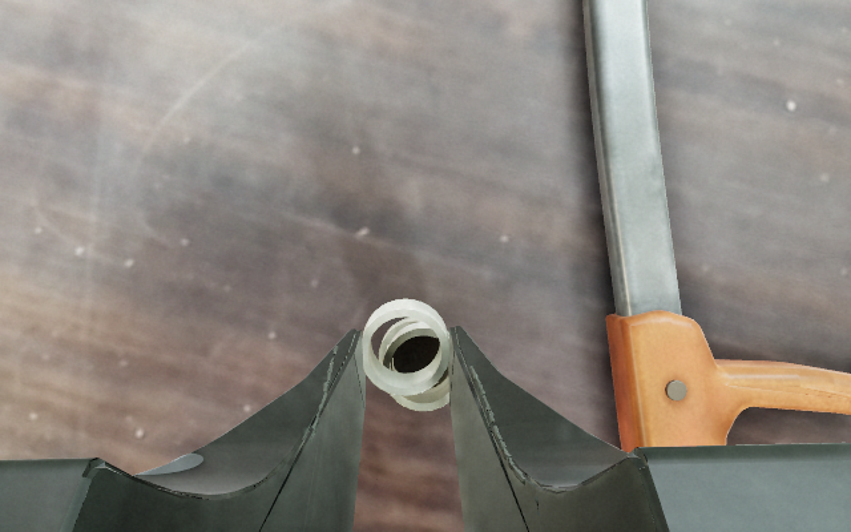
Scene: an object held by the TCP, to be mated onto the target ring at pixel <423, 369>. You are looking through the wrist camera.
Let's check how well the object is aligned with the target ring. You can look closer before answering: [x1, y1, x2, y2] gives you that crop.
[280, 200, 540, 460]
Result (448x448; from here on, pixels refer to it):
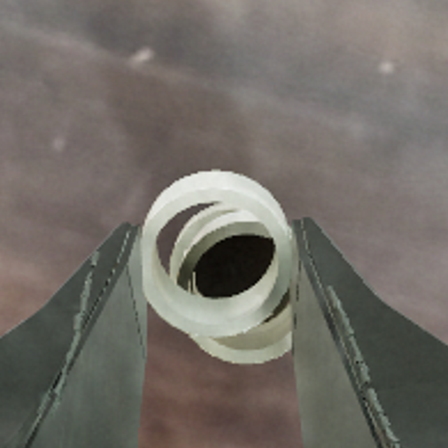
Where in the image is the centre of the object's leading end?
(216, 241)
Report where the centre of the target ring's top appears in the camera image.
(247, 292)
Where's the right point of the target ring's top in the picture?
(319, 292)
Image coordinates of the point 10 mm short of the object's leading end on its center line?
(214, 262)
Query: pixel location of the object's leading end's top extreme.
(215, 170)
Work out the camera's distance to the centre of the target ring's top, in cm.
15.8 cm
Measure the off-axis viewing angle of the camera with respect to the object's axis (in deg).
16
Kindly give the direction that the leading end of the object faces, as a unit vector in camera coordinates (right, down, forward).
[-0.01, -0.16, 0.99]
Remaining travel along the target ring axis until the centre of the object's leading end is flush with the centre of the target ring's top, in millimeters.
Can't tell exactly when looking along the axis: probably 0 to 9 mm. A side view would settle it.
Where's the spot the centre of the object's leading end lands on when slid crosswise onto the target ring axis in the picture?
(247, 295)
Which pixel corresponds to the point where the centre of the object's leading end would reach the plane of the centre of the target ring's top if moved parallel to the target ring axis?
(216, 240)
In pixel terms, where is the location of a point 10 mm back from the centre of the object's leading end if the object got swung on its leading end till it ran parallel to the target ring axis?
(215, 250)
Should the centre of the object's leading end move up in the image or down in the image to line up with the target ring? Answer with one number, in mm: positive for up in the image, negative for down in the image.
-7.7
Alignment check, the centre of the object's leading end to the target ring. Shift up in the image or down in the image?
down
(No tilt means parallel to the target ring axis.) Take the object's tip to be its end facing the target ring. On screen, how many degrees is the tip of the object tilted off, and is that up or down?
10°, up
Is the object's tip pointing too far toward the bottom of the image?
No
